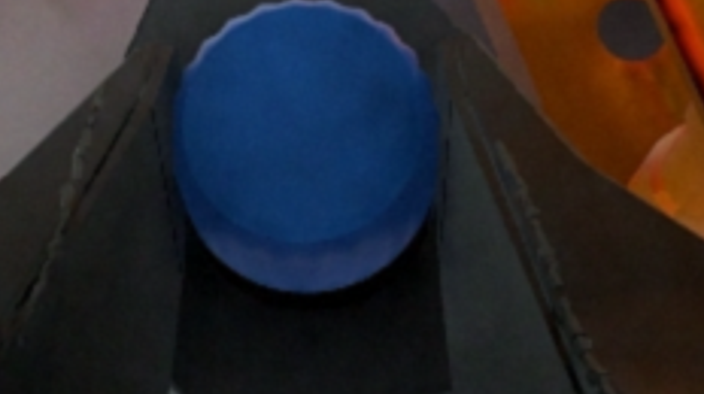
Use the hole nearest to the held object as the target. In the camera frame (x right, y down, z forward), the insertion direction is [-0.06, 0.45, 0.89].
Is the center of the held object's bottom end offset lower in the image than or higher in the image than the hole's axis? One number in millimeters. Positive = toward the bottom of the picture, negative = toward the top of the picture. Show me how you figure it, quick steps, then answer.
Leading end at (308, 161), hole at (311, 182)
Gap along the axis ≈ 9.7 mm
Pushed straight in, it lands at (305, 191)
Its miss has a component of 9.1 px toward the bottom of the picture
Scale that way ≈ 11.2 px/mm
Offset = 9.1 / 11.2 = 0.8 mm
=> 0.8
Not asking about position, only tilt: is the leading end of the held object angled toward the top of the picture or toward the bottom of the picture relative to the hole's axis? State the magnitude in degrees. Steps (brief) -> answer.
Leading end at (308, 161)
10 mm back along its center line: (304, 129)
If it were straight, that would be at (311, 126)
The difference has a component of 3.2 px toward the bottom of the picture
At about 12.41 px/mm, that's 3.2 / 12.41 = 0.3 mm
Its top leans asin(0.3 / 10) = 2° that way, so its leading end points toward the top of the picture
=> 2° up
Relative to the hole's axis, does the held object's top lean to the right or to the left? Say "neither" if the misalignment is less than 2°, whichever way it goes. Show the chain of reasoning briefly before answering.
Leading end at (308, 161)
10 mm back along its center line: (304, 129)
If it were straight, that would be at (311, 126)
The difference has a component of 7.3 px to the left
At about 12.78 px/mm, that's 7.3 / 12.78 = 0.6 mm
Its top leans asin(0.6 / 10) = 3° that way, so its leading end points to the right
=> Left
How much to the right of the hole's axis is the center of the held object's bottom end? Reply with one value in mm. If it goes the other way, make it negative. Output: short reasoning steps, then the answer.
Leading end at (308, 161), hole at (311, 182)
Gap along the axis ≈ 9.7 mm
Pushed straight in, it lands at (305, 191)
Its miss has a component of 5.1 px to the left
Scale that way ≈ 11.36 px/mm
Offset = 5.1 / 11.36 = 0.4 mm
=> -0.4
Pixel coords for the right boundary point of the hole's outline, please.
(436, 184)
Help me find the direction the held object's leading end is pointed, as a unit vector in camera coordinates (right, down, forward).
[-0.01, 0.43, 0.90]
